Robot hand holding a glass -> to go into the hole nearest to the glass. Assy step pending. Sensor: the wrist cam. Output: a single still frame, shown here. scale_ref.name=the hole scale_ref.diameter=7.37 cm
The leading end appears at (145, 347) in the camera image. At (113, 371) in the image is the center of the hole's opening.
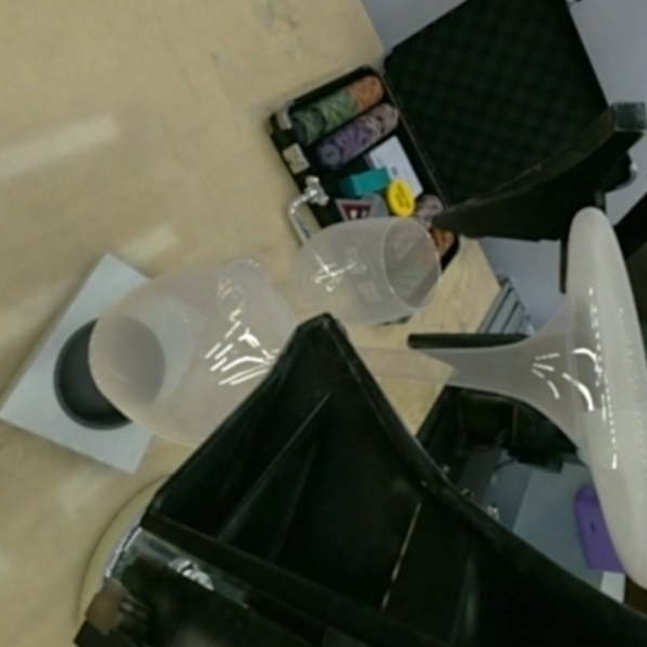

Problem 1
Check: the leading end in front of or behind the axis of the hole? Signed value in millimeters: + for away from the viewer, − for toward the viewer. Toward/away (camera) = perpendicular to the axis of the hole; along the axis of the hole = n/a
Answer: -13.8
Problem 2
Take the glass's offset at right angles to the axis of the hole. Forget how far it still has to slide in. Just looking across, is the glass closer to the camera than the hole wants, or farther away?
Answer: closer
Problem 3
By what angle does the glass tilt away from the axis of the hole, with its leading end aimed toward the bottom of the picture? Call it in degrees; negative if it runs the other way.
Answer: 0
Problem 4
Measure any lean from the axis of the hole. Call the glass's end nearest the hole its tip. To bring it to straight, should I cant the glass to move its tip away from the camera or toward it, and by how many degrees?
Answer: Tip away from the camera, 9°
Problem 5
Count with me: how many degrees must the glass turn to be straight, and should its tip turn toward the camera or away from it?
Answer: 9 degrees, away from the camera.
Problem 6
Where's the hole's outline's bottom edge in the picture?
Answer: (102, 425)
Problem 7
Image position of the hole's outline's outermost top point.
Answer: (123, 320)
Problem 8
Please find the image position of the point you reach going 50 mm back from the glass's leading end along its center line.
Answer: (200, 350)
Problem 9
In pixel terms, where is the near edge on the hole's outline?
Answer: (60, 366)
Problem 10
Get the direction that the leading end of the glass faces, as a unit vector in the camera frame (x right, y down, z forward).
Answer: [-0.69, 0.15, 0.71]
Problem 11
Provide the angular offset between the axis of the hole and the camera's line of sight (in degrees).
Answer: 17°
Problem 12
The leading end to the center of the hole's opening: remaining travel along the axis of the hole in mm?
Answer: Can't tell exactly at this size: about 67 to 101 mm. A closer look would help.
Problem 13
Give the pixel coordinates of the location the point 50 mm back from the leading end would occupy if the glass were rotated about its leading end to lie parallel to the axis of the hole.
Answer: (185, 348)
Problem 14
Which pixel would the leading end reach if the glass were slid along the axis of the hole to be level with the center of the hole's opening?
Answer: (98, 346)
